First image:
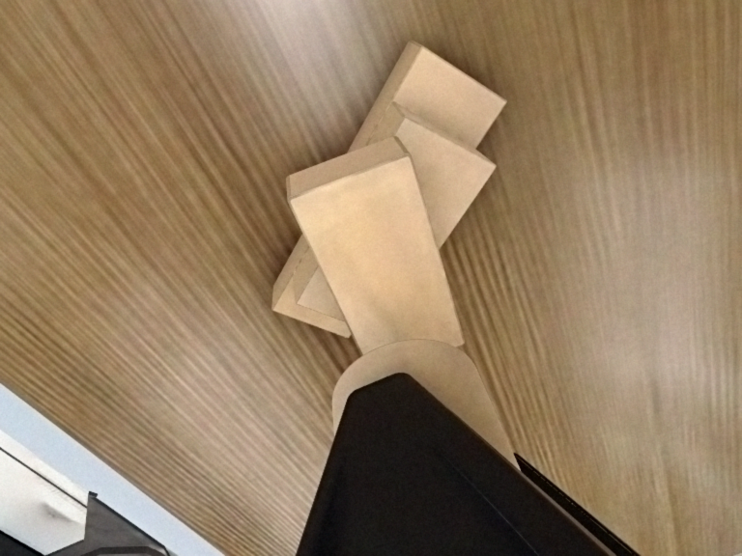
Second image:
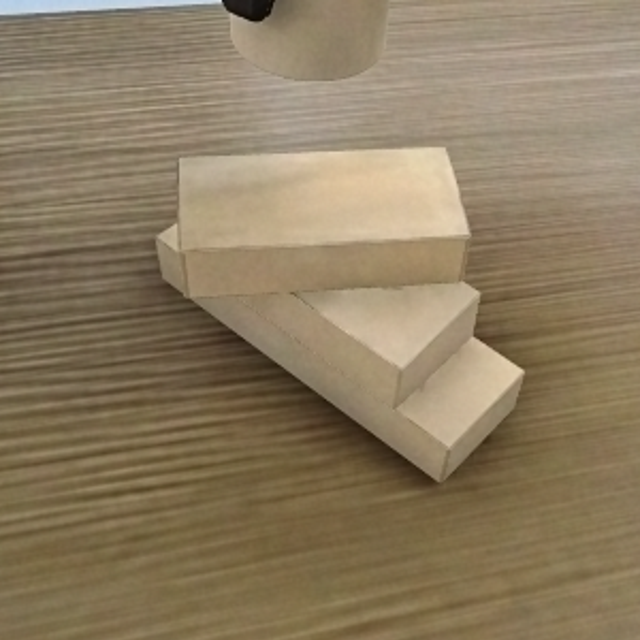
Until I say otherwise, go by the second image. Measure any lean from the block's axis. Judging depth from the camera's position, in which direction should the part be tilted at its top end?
Toward the camera's position
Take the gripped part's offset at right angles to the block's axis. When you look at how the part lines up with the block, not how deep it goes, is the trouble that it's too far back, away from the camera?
Yes
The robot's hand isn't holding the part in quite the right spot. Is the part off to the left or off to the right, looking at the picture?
It's off to the left.
